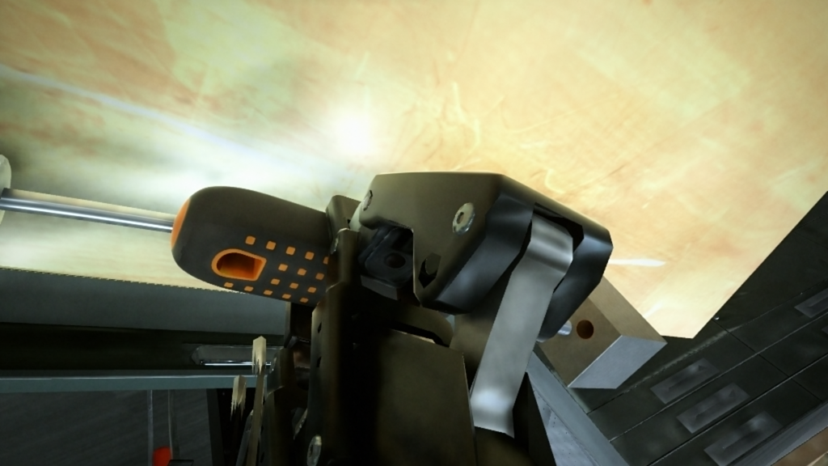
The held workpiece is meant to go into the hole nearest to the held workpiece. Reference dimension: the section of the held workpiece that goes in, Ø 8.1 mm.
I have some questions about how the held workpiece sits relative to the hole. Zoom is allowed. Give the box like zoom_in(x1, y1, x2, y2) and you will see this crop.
zoom_in(540, 290, 640, 390)
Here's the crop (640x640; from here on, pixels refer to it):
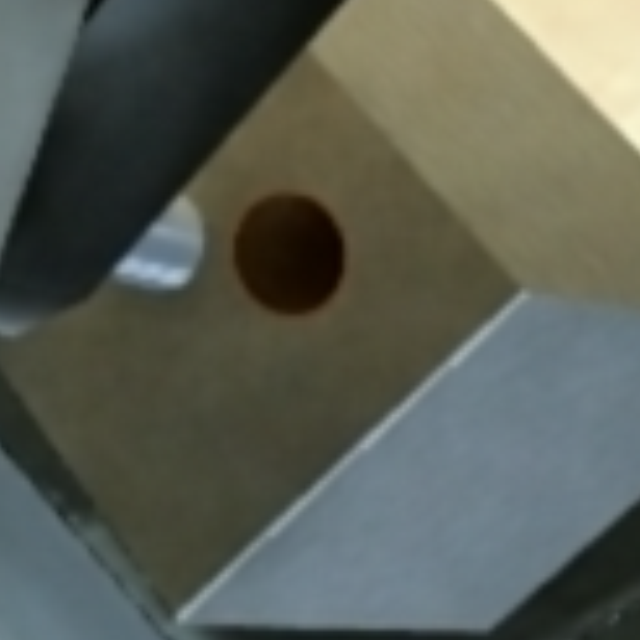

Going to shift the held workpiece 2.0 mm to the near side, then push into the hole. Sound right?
Not yet. That move goes the wrong way. Swing the held workpiece's rear end 4° toward the bottom of the picture and 6° to the near side, pivoting on its leading end. Shift the held workpiece 2.0 mm to the far side. Then guide it straight in.

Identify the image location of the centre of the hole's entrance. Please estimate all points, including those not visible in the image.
(288, 253)

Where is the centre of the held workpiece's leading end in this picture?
(166, 241)

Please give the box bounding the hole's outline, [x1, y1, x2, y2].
[233, 193, 345, 314]

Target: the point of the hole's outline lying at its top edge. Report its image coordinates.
(294, 192)

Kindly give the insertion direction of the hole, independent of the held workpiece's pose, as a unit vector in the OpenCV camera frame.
[0.78, 0.22, 0.59]

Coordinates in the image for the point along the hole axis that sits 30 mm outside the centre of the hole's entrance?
(73, 218)

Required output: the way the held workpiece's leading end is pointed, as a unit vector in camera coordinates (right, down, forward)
[0.82, 0.28, 0.49]

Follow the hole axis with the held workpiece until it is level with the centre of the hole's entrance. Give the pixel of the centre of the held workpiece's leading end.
(310, 264)

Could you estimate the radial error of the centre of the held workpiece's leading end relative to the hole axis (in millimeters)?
2.1 mm
